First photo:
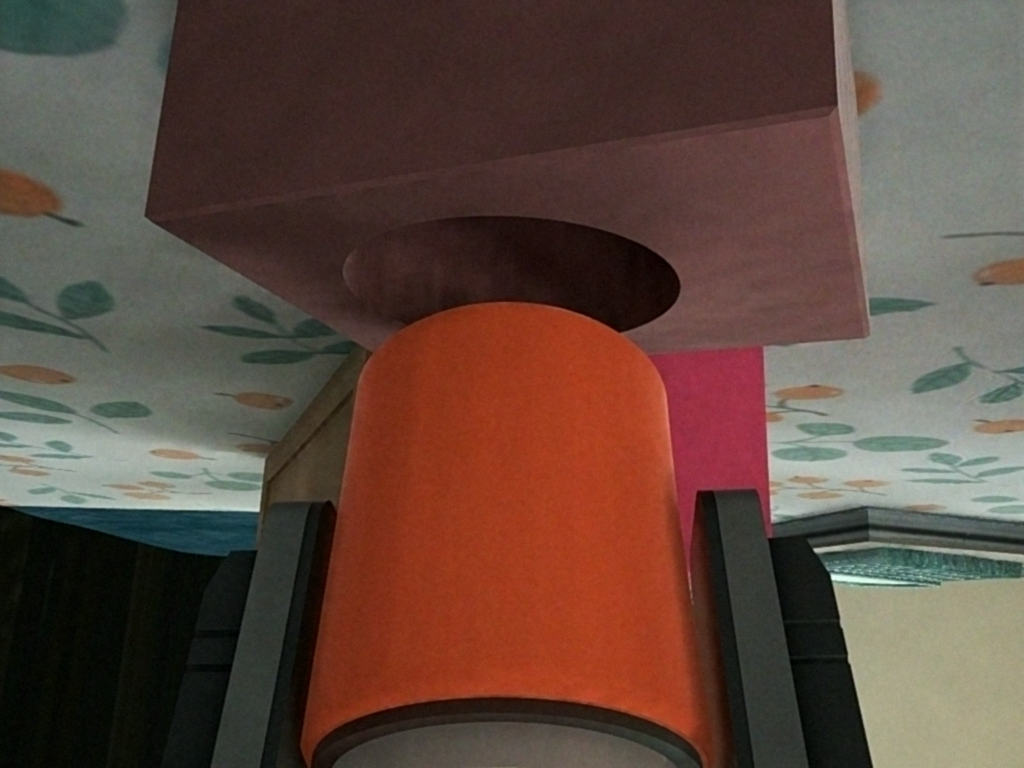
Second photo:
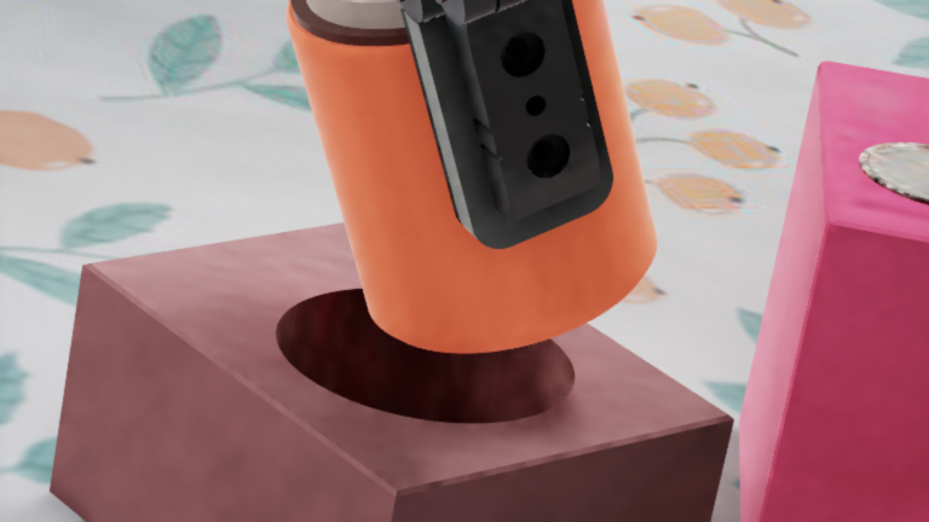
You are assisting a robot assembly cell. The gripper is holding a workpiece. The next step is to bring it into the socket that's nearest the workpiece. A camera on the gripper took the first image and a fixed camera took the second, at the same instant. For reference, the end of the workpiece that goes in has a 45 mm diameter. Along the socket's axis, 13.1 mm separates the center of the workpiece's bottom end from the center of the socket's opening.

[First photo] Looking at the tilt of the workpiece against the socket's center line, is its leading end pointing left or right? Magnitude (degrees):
1 degree left

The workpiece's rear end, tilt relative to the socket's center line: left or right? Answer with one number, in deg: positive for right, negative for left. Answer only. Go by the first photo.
1

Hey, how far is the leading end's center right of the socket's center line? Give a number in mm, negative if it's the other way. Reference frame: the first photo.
1

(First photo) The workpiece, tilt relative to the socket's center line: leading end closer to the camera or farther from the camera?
Farther

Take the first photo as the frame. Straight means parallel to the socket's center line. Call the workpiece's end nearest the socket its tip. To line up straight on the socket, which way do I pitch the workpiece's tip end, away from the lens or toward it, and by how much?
Toward the lens, 23°

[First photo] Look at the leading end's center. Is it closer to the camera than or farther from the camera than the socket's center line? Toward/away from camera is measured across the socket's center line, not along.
Farther

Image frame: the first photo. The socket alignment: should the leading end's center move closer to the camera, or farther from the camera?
Closer

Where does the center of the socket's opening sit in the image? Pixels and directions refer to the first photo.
[512, 290]

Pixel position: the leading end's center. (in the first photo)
[512, 405]

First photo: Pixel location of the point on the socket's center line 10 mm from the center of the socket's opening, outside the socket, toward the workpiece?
[509, 361]

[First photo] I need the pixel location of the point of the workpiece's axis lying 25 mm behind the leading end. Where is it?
[508, 562]

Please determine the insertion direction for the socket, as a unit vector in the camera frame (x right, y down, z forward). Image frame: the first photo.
[0.04, -0.96, 0.27]

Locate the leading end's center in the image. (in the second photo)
[513, 275]

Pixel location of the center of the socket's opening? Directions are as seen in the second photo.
[425, 353]

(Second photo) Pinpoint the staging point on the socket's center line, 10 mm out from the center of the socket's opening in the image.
[437, 293]

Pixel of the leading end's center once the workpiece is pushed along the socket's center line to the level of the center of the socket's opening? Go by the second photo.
[497, 353]

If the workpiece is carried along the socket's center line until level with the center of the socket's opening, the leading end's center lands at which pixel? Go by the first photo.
[516, 319]
